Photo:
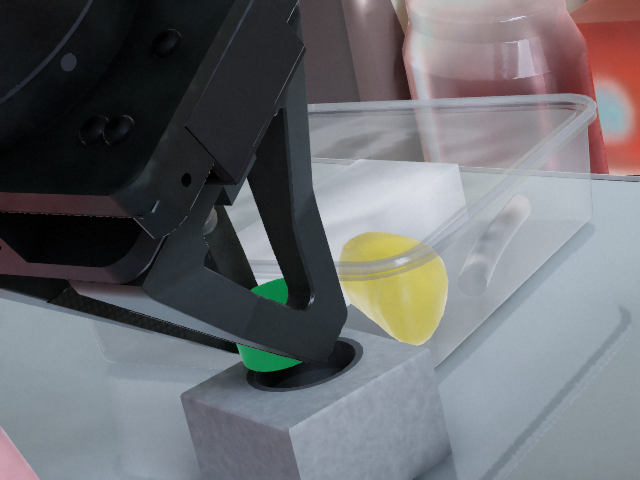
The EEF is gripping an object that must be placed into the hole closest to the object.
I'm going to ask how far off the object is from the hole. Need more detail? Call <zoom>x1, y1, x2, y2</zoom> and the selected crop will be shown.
<zoom>150, 210, 380, 440</zoom>
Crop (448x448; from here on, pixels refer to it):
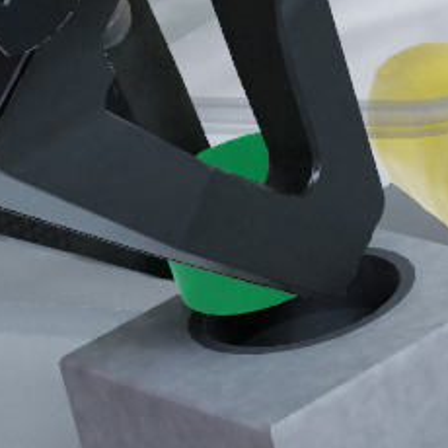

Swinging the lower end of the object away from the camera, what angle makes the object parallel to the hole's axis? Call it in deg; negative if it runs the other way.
-4.0

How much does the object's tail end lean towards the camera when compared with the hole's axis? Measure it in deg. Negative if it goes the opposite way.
4.0

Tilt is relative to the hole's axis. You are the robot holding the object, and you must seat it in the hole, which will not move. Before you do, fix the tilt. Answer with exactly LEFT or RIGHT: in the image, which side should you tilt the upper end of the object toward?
RIGHT

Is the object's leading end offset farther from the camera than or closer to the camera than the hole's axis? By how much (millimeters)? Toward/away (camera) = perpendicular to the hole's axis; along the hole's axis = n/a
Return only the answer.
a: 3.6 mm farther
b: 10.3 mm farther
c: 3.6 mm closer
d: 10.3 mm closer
a

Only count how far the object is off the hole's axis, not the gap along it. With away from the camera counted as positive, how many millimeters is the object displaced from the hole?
3.6 mm

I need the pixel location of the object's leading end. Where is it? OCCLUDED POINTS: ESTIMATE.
[268, 264]

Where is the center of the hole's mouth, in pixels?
[301, 299]

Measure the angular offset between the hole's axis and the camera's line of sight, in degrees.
66.6 degrees

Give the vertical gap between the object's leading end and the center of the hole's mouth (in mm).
3.7 mm

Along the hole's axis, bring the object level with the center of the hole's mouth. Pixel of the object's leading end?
[275, 293]
